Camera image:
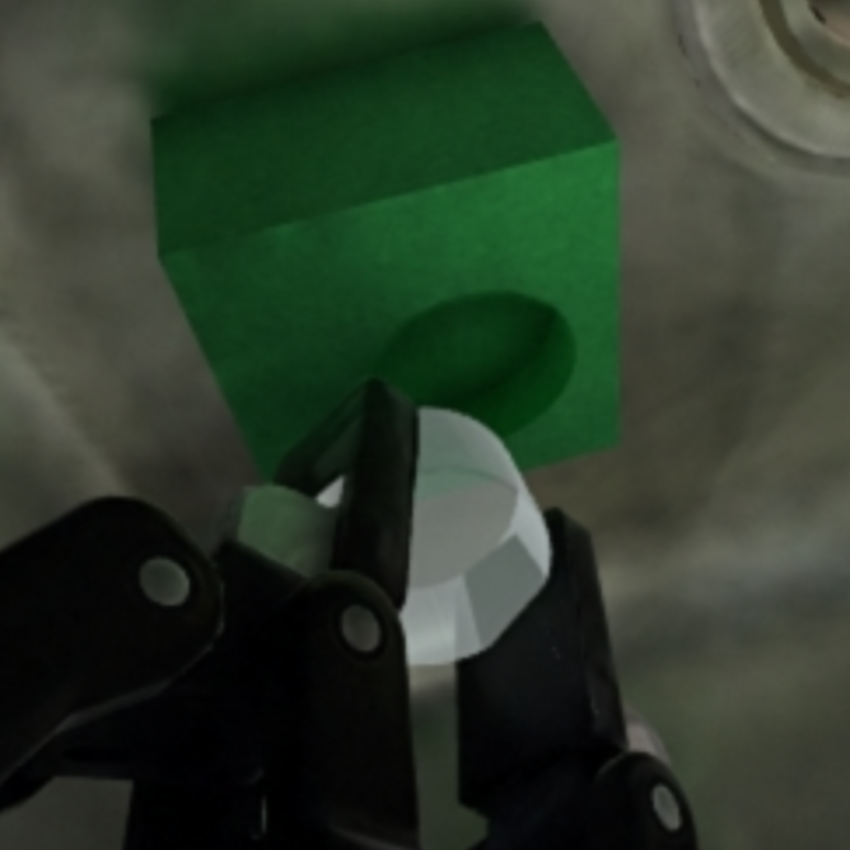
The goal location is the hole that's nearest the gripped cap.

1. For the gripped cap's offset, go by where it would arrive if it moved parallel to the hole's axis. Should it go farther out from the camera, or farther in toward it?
Farther in toward the camera, 1 mm.
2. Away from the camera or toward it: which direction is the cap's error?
Away from the camera.
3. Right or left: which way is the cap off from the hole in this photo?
It's off to the left.
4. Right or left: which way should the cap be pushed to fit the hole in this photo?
It should be pushed to the right.
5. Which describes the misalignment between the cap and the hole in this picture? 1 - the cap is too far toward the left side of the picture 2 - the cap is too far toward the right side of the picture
1
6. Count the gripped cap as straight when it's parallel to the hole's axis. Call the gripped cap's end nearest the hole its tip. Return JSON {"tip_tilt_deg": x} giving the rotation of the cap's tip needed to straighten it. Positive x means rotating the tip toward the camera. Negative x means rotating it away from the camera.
{"tip_tilt_deg": 22}
